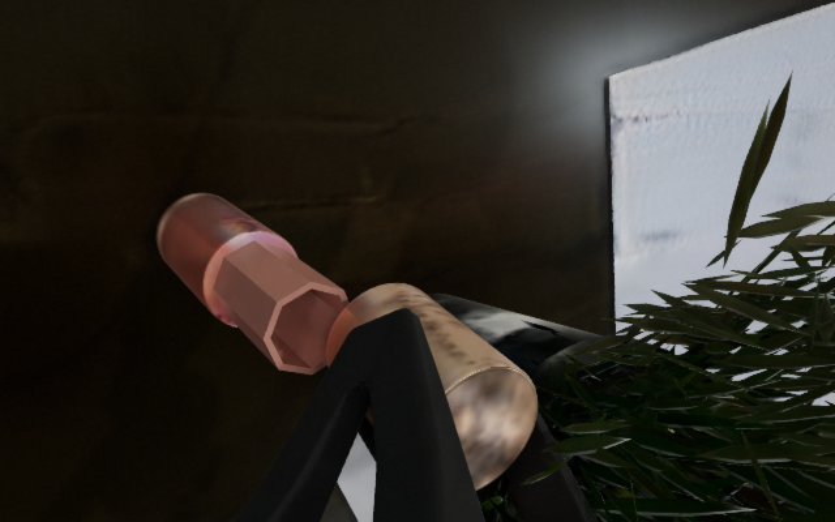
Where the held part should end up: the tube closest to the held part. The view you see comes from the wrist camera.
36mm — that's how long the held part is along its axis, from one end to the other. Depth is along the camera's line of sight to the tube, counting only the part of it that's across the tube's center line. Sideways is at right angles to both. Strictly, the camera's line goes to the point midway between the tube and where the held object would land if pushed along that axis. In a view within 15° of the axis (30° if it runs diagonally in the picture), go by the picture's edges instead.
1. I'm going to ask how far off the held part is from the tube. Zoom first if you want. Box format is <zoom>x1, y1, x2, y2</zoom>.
<zoom>220, 140, 550, 470</zoom>
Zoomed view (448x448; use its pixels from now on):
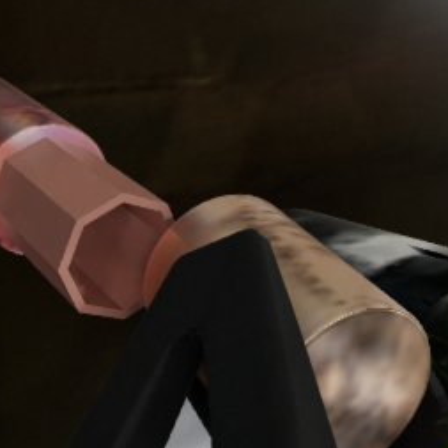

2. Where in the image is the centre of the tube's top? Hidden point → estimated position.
(123, 257)

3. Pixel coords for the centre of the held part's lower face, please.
(219, 270)

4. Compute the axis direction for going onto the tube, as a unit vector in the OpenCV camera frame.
[-0.55, -0.29, 0.79]

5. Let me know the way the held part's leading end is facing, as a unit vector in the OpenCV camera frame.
[-0.50, -0.36, 0.79]

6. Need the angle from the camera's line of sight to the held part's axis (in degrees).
40 degrees

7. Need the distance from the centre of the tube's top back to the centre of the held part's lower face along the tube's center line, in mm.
6.7 mm

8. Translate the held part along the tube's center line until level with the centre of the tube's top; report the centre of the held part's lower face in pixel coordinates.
(198, 254)

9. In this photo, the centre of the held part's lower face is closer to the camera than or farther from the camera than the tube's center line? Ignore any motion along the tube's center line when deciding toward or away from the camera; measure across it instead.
Farther

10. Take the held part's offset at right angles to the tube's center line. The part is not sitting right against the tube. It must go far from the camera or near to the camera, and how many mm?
Near to the camera, by 10.9 mm.

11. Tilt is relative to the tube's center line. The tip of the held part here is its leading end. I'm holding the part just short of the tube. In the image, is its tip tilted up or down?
Up

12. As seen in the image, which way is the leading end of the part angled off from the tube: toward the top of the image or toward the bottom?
top
